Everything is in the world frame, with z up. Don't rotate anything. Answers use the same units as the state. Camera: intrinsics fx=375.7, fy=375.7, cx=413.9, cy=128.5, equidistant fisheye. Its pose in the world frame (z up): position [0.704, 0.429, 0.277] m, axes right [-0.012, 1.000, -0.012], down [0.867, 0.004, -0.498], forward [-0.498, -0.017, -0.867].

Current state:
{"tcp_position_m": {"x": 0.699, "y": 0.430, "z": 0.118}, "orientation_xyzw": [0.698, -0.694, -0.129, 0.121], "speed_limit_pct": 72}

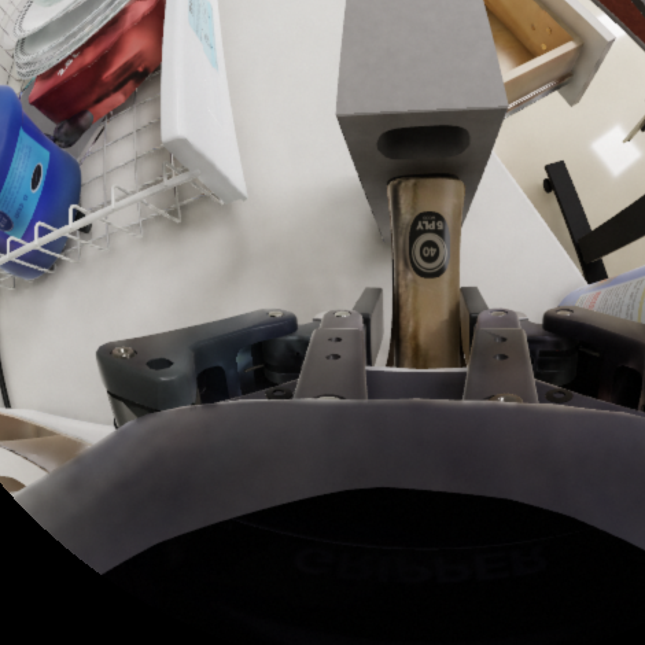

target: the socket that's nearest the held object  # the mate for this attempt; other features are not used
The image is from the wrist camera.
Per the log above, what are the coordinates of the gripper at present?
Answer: {"x": 0.699, "y": 0.430, "z": 0.118}
